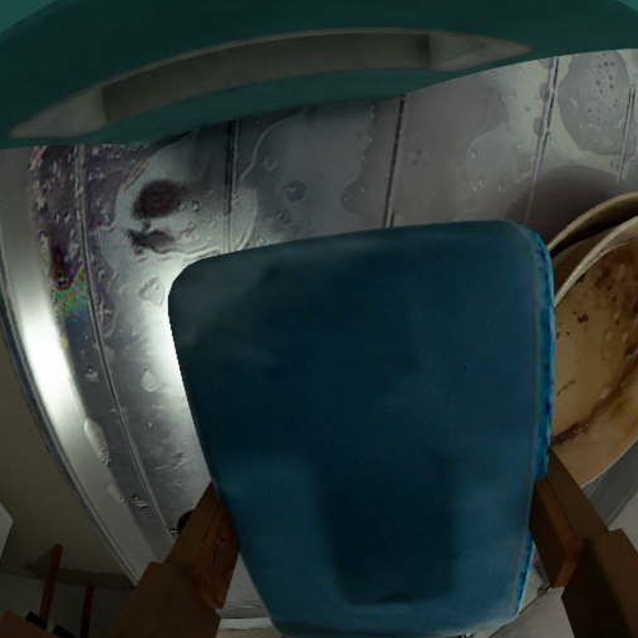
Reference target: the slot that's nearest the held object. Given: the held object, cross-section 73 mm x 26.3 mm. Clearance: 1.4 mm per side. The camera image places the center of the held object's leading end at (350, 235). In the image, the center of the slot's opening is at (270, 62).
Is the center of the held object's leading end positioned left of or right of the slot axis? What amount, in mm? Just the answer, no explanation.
Right, 10.4 mm

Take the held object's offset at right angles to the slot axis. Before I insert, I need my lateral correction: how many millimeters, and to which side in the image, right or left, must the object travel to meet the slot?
10.4 mm, left

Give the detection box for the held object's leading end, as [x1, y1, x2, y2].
[174, 216, 531, 263]

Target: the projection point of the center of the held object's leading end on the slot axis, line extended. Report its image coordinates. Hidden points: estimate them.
(298, 242)

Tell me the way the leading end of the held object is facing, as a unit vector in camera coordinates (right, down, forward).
[-0.12, -0.96, -0.26]

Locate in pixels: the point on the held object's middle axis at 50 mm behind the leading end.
(379, 463)

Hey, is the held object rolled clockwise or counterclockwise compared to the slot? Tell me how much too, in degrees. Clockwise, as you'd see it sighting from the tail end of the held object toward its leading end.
Counterclockwise, 15 degrees

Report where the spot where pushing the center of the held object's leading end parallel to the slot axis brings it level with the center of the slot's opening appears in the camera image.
(328, 52)

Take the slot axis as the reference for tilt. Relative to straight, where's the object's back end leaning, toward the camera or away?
It's leaning toward the camera.

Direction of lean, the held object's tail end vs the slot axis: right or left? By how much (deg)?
Left, 1 degree

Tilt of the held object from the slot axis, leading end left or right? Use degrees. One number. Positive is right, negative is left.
+1

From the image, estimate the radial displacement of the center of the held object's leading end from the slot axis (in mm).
10.5 mm
